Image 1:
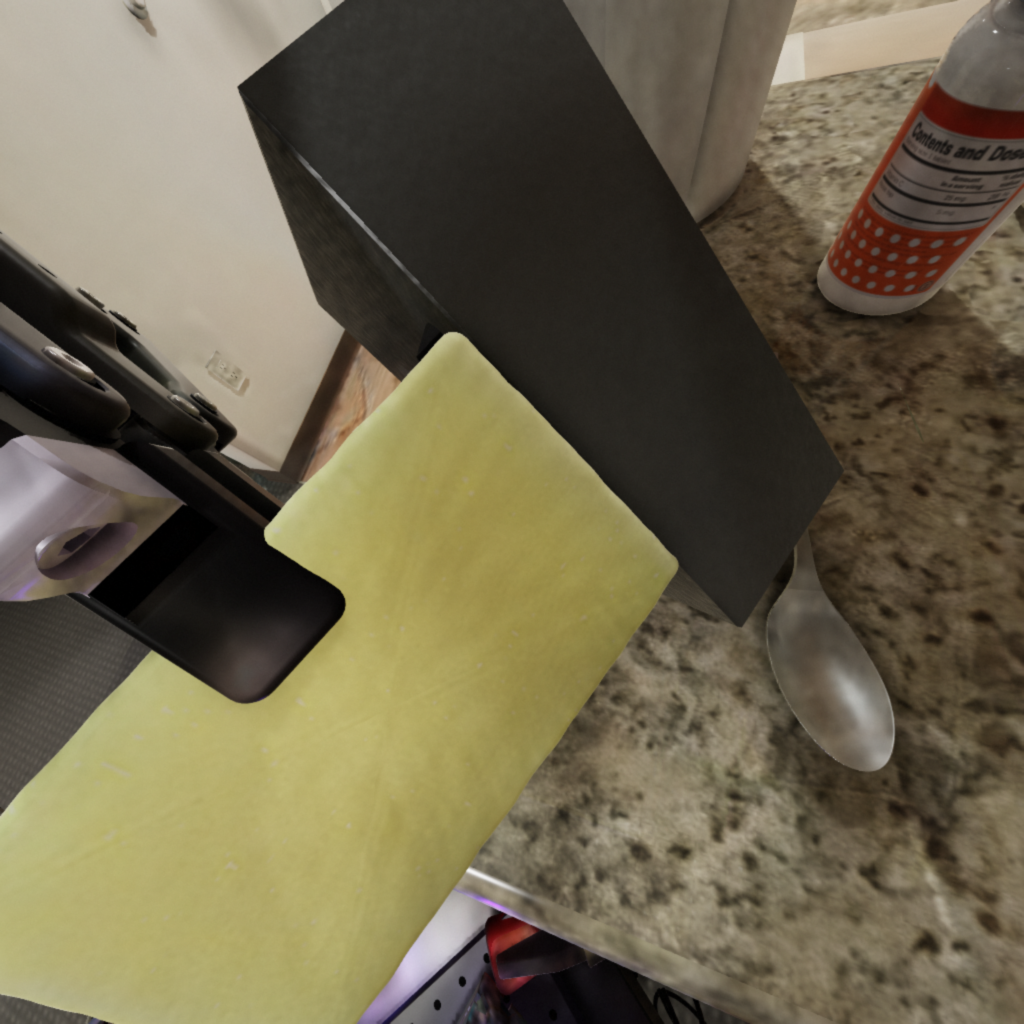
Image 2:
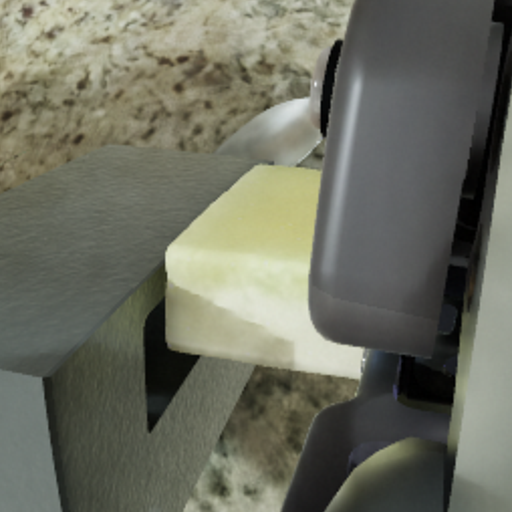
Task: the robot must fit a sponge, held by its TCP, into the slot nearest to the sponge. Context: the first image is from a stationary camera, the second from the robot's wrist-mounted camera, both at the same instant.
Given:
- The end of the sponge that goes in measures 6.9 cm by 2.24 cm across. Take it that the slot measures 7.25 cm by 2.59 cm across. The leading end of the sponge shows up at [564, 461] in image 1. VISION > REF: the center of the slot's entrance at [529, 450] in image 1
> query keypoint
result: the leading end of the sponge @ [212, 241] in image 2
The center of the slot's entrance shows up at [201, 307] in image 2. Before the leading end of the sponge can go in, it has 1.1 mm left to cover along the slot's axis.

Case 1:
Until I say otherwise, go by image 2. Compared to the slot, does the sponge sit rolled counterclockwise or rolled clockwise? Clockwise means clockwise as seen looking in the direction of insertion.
Counterclockwise

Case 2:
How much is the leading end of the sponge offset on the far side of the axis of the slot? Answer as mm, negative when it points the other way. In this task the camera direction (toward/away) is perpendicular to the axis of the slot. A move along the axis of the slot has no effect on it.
-2

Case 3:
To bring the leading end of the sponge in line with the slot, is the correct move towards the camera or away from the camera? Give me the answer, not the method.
Away

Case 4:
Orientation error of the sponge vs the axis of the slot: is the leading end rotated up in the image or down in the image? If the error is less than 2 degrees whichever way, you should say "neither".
neither
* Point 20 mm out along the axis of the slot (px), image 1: [480, 508]
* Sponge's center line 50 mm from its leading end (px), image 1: [416, 643]
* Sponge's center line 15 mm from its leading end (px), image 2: [274, 249]
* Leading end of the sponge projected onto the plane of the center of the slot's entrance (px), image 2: [207, 240]
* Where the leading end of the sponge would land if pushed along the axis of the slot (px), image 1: [567, 457]

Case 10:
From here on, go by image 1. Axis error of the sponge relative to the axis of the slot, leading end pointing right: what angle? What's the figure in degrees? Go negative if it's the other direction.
0
